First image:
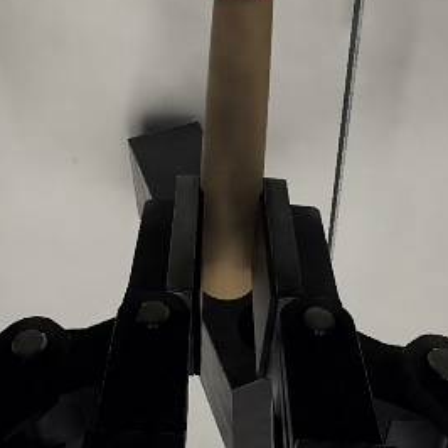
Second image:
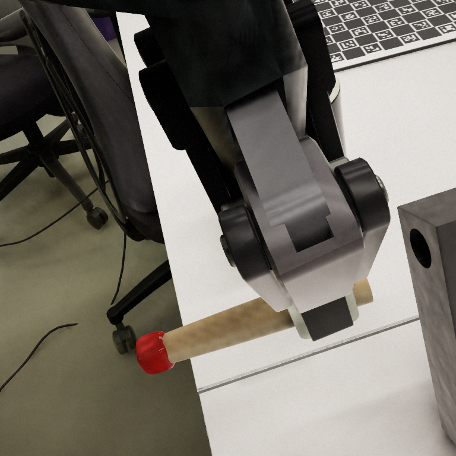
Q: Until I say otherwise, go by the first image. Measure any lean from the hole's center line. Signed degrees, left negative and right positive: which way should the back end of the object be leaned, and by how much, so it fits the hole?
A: -4°
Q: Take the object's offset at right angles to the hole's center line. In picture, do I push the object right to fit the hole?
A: Yes
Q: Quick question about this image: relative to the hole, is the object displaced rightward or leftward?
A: It's displaced leftward.
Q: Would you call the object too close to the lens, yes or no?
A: Yes
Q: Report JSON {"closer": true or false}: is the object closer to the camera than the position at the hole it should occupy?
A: {"closer": true}
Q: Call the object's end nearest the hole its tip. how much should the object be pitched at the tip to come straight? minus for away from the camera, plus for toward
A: -5°
